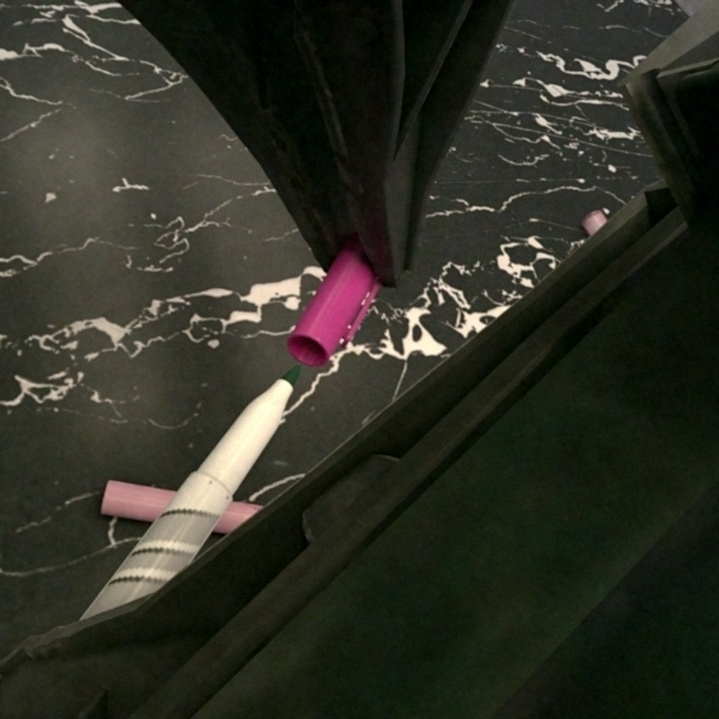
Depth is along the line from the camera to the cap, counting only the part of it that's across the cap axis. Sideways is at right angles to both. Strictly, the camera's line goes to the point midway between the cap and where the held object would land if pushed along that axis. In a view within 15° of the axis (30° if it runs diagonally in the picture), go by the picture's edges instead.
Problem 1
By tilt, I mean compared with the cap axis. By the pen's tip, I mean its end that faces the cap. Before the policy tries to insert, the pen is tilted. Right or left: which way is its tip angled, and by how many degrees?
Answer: Right, 4 degrees
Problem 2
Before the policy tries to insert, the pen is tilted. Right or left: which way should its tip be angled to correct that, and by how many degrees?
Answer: Left, 4 degrees
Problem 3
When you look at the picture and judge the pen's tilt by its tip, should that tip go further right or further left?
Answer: The tip should go further left.
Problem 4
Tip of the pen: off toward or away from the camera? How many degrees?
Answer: Toward, 2°
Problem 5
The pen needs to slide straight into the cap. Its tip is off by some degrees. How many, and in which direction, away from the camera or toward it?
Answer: 2 degrees, toward the camera.
